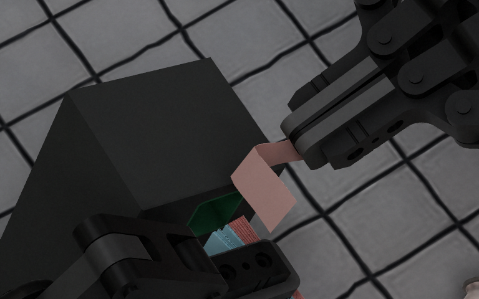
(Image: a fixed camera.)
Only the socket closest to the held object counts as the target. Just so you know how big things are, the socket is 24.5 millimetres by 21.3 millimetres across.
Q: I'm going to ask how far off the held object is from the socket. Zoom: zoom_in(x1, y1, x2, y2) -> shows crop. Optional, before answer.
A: zoom_in(140, 130, 300, 290)
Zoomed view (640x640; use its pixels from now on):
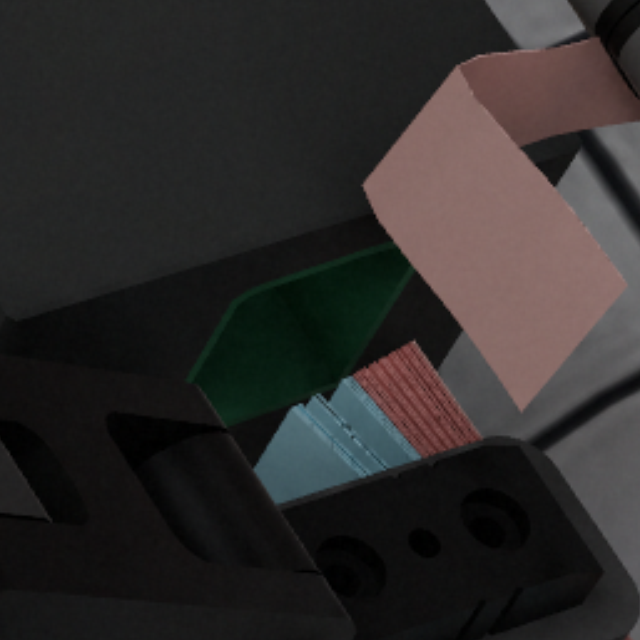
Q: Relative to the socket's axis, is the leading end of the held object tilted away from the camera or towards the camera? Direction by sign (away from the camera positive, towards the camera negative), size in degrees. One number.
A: -7
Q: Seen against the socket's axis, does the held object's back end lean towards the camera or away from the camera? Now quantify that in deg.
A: away, 7 degrees
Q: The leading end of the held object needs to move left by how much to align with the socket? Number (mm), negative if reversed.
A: -2.2
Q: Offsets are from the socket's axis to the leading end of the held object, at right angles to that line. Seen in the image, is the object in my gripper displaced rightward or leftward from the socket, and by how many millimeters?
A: Leftward, 2.2 mm
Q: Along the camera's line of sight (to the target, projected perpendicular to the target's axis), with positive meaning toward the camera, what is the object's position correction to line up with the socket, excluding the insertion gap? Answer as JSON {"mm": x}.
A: {"mm": -5.6}
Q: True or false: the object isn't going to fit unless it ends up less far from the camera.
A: False
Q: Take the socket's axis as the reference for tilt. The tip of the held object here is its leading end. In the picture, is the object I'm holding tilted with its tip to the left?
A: Yes
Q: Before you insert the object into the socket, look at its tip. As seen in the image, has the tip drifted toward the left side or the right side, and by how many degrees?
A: The left side, 9 degrees
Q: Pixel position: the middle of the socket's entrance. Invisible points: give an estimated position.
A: (290, 342)
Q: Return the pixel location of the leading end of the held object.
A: (316, 425)
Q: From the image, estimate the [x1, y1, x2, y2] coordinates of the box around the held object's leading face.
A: [224, 334, 408, 516]
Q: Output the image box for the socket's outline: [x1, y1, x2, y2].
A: [152, 236, 429, 448]
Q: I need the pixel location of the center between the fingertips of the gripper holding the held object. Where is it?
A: (463, 638)
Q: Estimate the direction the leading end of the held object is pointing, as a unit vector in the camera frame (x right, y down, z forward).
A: [-0.66, -0.70, 0.27]
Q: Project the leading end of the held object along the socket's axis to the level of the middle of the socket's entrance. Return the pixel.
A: (258, 336)
